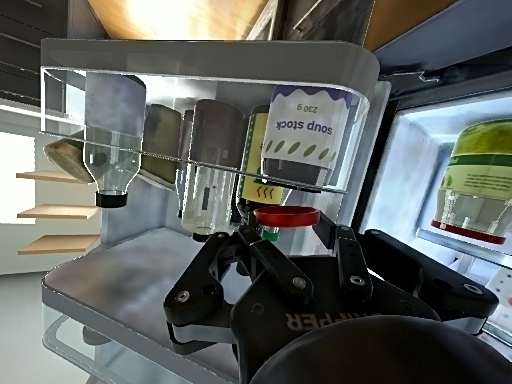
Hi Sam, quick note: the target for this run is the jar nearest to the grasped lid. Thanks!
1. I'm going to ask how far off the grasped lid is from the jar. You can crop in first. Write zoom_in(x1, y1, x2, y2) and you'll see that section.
zoom_in(250, 130, 370, 250)
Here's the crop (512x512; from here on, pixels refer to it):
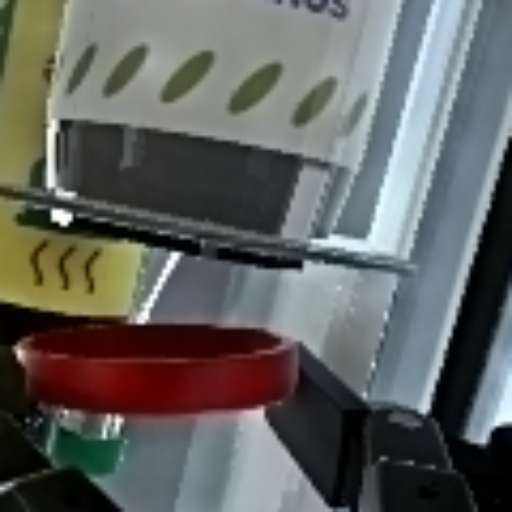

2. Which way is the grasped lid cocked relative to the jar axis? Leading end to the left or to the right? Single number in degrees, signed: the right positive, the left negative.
-15

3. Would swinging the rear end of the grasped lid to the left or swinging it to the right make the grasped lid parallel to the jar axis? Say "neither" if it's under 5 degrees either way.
Left

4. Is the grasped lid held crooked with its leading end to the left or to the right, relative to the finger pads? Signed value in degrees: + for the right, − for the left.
-1

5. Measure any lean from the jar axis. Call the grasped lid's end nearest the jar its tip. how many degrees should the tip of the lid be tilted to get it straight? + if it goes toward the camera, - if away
+4°

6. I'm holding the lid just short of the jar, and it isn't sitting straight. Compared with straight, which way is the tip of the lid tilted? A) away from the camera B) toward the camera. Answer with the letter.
A

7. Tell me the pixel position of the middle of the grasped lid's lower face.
[150, 339]

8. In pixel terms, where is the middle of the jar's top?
[173, 242]

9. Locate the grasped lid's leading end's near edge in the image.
[142, 362]

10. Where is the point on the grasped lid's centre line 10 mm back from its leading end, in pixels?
[152, 381]

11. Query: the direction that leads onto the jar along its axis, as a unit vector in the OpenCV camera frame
[0.20, -0.97, -0.14]

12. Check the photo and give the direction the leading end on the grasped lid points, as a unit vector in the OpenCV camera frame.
[-0.03, -1.00, -0.02]

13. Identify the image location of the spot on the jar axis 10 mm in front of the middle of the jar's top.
[163, 284]

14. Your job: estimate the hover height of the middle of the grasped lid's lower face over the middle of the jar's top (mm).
23.5 mm

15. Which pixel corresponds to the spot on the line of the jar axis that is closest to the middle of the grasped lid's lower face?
[150, 338]

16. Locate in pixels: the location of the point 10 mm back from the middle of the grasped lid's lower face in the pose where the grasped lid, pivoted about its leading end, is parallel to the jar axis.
[141, 379]

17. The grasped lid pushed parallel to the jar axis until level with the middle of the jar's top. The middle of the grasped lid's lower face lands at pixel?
[173, 242]

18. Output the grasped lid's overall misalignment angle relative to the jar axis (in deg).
15 degrees
